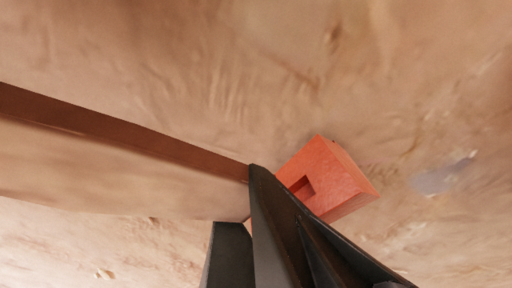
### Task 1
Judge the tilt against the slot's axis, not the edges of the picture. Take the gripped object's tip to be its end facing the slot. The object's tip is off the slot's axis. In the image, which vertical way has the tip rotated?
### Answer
Down
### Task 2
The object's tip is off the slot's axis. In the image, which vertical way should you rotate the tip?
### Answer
Up
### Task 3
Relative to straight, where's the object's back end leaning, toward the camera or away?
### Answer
It's leaning away from the camera.
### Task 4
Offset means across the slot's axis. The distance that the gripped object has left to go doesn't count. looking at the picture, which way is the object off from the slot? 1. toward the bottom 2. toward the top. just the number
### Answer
1
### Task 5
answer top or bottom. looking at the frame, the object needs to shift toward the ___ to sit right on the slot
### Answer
top
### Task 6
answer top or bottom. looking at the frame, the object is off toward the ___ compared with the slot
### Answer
bottom
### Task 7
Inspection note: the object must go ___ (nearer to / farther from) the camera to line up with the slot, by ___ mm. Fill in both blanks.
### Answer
Farther from, 4 mm
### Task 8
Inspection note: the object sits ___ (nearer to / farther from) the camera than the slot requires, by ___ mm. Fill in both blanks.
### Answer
Nearer to, 4 mm
